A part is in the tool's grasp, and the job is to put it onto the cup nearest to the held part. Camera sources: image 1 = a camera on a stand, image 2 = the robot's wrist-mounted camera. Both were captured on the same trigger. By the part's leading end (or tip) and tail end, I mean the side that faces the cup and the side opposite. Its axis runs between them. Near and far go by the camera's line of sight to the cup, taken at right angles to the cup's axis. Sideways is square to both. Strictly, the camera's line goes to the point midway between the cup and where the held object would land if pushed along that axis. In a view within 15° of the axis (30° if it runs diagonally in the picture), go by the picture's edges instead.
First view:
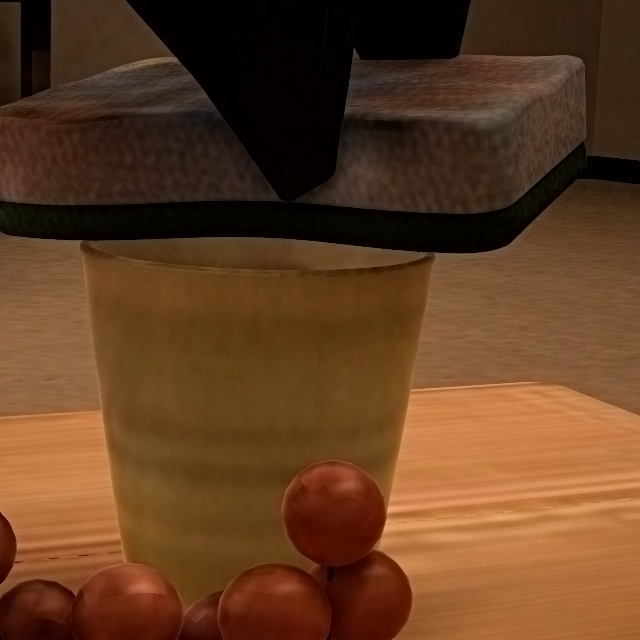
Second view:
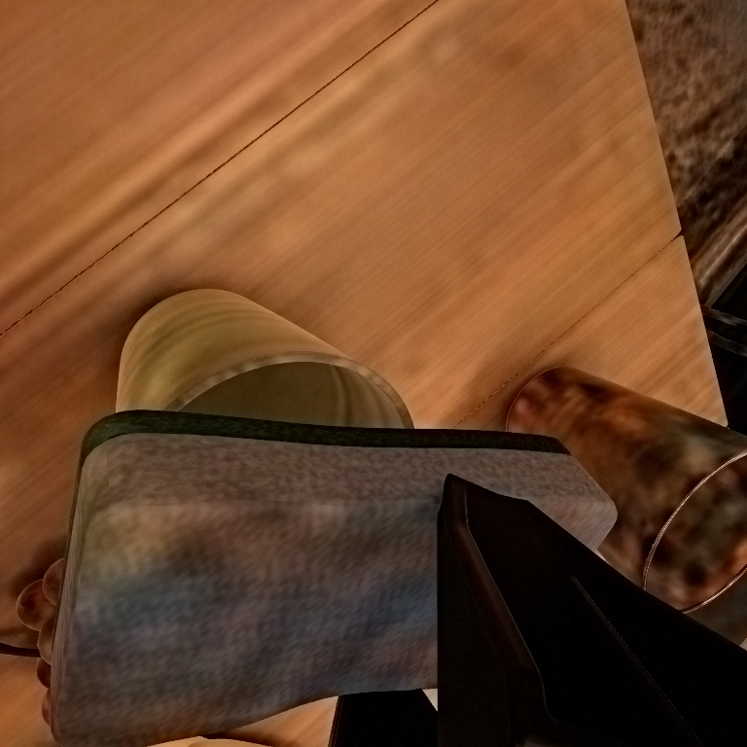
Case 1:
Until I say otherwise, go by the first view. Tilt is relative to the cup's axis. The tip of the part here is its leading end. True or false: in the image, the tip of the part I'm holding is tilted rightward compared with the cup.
True
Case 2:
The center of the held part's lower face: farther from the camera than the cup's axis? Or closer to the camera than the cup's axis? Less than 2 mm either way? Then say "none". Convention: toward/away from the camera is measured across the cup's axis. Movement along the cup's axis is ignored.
closer
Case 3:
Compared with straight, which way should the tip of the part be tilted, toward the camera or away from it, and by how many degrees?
Toward the camera, 7.8°
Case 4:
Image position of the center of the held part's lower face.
(292, 202)
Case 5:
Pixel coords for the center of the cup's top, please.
(258, 244)
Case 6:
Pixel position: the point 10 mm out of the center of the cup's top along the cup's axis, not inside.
(259, 198)
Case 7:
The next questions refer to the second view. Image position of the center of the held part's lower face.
(328, 535)
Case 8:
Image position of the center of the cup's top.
(280, 499)
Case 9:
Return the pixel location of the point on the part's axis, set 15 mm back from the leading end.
(348, 585)
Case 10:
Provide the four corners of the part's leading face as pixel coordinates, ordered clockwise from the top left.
(89, 402), (572, 430), (463, 610), (49, 654)
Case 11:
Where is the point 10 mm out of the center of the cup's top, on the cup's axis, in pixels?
(295, 524)
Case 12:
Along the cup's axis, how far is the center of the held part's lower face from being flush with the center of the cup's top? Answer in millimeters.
10 mm
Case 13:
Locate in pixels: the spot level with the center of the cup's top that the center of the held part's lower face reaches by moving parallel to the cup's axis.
(313, 510)
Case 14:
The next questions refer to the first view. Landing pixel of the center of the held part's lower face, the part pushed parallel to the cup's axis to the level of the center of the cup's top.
(290, 250)
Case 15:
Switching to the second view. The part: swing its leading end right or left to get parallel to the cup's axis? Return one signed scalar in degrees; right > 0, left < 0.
-8.2
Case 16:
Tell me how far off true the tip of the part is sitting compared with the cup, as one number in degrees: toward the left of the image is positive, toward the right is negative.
-8.2°
